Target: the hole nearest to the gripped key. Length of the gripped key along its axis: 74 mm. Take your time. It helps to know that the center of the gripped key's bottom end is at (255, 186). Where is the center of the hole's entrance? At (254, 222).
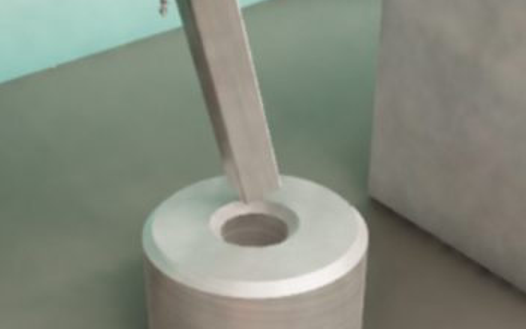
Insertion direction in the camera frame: [0.02, 0.84, 0.54]
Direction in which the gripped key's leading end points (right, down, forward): [0.21, 0.65, 0.73]
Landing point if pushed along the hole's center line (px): (255, 213)
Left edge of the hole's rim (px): (212, 222)
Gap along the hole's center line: 6 mm
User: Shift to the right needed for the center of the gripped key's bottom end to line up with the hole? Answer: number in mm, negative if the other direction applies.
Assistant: 0
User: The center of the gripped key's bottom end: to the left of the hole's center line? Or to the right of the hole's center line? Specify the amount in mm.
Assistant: 0 mm
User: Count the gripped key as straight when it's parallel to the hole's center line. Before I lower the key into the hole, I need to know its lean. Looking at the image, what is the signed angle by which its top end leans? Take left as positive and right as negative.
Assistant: 10°
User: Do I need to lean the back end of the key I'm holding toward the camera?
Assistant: No.
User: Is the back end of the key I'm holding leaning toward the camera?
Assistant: Yes.
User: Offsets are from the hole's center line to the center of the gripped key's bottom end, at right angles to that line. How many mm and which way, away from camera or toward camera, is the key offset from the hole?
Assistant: 4 mm away from the camera.
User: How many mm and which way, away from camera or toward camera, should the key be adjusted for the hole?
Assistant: 4 mm toward the camera.
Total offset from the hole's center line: 4 mm
